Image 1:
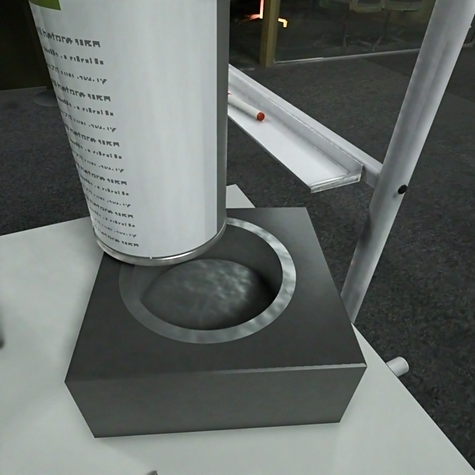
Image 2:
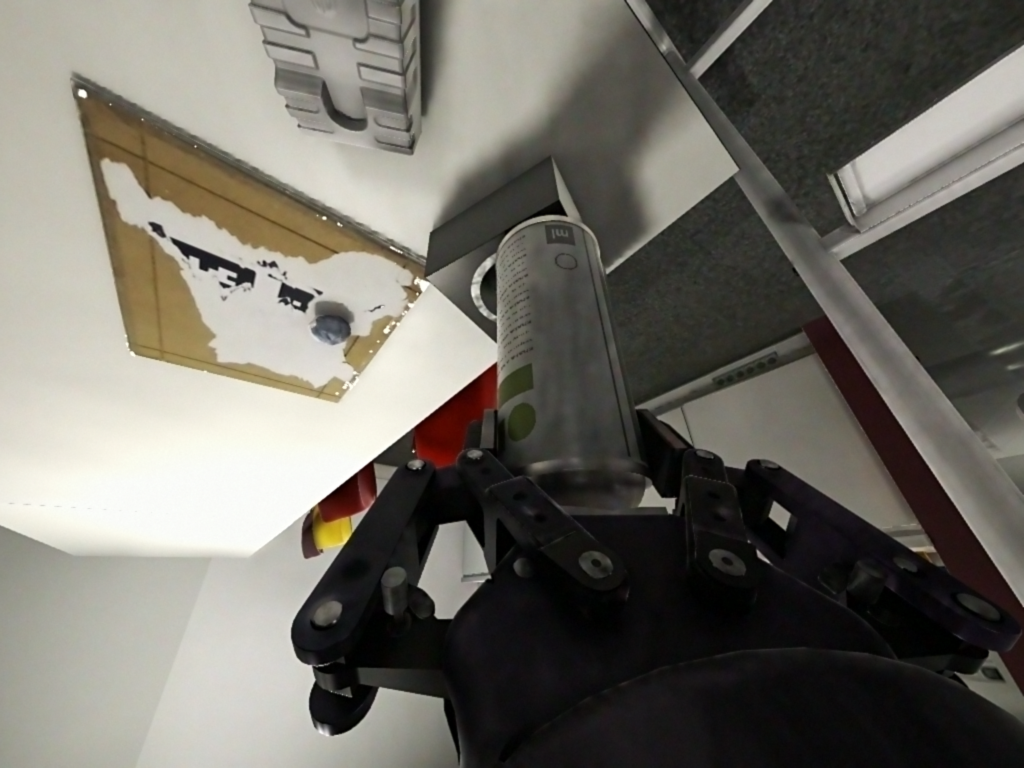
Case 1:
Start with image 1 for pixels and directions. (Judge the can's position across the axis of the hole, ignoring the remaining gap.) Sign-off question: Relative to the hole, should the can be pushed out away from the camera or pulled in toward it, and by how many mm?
In toward the camera, 28.1 mm

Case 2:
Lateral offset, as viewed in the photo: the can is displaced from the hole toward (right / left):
Left
